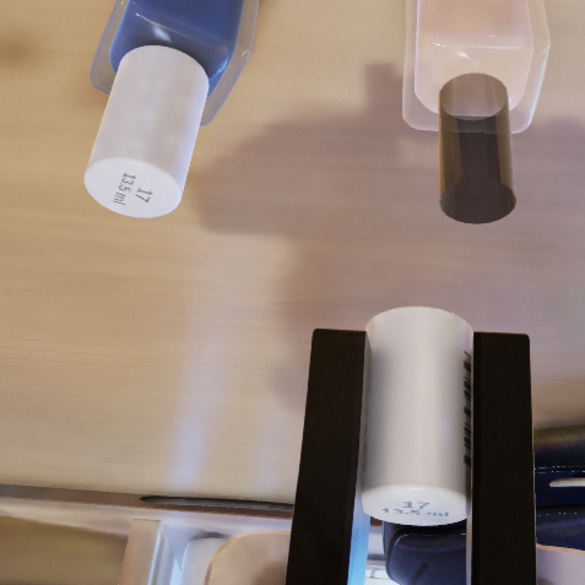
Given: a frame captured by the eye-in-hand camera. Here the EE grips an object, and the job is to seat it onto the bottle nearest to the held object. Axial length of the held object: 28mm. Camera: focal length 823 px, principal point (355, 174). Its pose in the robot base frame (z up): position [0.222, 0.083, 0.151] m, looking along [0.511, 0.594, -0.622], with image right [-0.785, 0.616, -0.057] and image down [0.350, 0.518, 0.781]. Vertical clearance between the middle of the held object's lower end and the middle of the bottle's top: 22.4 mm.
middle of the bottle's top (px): (477, 202)
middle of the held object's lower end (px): (418, 332)
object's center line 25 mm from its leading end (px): (415, 491)
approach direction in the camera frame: [0.06, -0.78, 0.62]
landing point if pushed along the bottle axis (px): (420, 218)
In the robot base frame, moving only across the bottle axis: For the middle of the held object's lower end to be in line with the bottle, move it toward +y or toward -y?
+y
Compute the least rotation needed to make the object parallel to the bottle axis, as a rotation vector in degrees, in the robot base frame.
[0, 0, 0]
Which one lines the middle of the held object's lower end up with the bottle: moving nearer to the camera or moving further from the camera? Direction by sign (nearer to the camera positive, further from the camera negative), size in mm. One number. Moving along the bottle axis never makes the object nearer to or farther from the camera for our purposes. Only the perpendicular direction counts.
4.6
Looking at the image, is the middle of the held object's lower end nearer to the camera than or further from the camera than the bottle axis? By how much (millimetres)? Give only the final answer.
further, 4.6 mm
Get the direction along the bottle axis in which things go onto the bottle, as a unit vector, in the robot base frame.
[0.00, 0.00, -1.00]
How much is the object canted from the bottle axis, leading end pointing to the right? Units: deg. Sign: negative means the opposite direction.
1
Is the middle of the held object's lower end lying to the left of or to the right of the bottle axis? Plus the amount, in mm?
left, 10.0 mm
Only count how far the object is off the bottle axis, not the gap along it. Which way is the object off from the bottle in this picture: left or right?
left
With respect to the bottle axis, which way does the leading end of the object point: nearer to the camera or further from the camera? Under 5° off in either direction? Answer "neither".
neither
